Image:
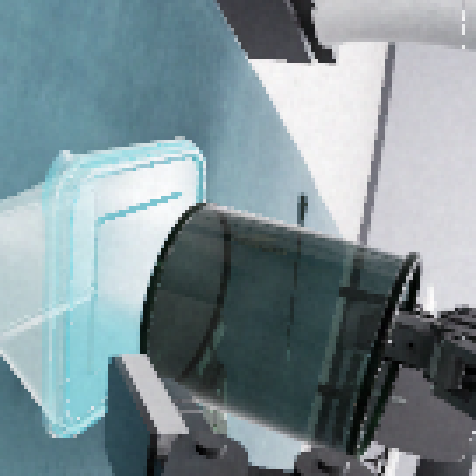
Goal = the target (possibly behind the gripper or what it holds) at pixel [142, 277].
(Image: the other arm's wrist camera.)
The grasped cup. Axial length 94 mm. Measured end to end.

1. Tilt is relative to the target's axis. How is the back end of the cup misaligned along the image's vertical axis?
Tilted down

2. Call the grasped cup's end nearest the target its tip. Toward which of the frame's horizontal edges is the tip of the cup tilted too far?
Toward the top edge

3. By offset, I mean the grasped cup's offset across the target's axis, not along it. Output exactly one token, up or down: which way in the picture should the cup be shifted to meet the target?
up

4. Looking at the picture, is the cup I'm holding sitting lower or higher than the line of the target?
lower

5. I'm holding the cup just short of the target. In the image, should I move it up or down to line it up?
up
